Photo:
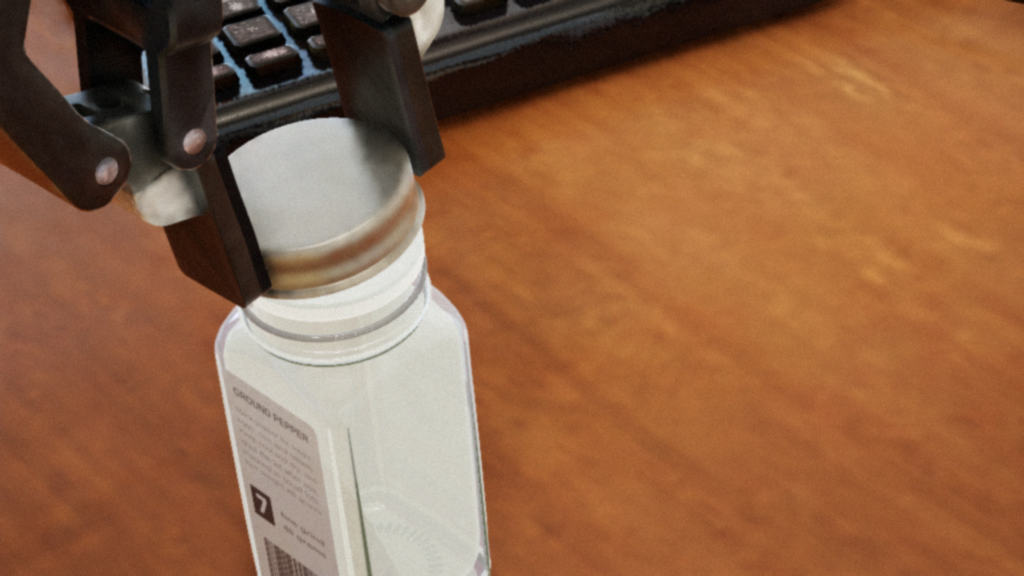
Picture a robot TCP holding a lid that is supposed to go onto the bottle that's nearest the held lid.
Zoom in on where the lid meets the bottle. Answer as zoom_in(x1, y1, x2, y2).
zoom_in(140, 80, 520, 460)
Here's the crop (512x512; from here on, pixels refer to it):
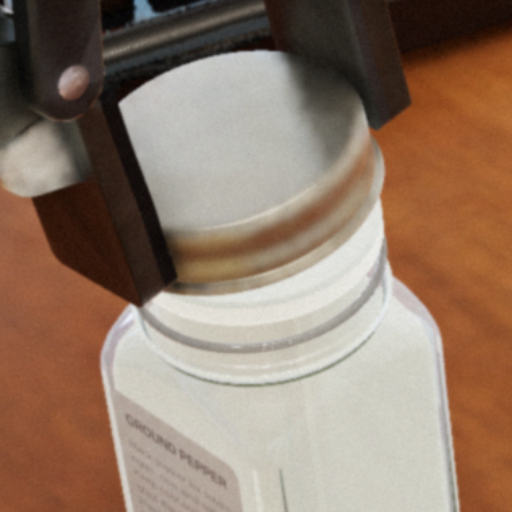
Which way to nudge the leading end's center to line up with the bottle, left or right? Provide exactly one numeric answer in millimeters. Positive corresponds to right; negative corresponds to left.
1
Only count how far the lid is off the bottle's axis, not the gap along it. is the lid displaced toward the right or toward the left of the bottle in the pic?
toward the left
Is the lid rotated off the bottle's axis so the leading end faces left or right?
right
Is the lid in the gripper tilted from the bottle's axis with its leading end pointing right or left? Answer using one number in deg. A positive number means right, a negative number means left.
7
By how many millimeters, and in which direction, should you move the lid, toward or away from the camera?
2 mm away from the camera
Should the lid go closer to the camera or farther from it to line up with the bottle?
Farther
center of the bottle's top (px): (251, 216)
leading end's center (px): (239, 198)
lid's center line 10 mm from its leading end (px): (224, 147)
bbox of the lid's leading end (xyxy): [95, 104, 384, 298]
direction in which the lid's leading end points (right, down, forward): [0.18, 0.74, 0.65]
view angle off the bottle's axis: 51 degrees
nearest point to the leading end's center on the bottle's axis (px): (247, 190)
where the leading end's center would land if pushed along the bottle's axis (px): (243, 223)
